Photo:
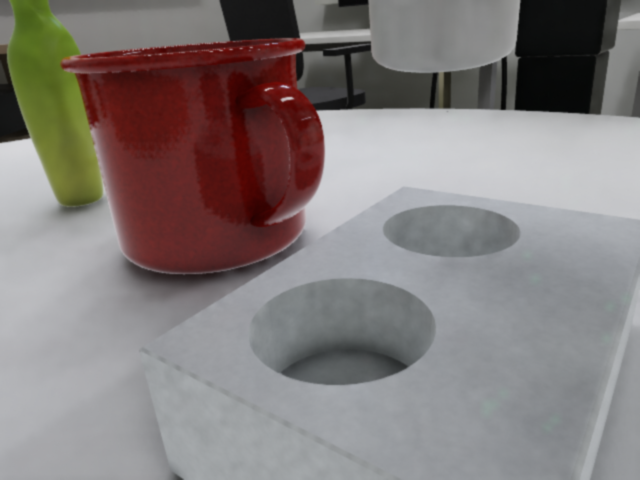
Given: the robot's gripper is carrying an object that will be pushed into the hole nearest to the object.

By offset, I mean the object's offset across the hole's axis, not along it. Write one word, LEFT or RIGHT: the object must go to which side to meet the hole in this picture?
RIGHT
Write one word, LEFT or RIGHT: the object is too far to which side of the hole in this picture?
LEFT
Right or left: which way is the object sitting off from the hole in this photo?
left
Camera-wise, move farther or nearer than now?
Nearer
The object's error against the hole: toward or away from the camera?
Away
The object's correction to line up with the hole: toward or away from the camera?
Toward
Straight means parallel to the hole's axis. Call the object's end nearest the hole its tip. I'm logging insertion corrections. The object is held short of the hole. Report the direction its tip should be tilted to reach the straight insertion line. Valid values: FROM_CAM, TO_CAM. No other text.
TO_CAM
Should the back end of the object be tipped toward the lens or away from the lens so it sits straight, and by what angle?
Away from the lens, 9°
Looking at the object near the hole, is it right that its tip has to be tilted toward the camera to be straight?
Yes
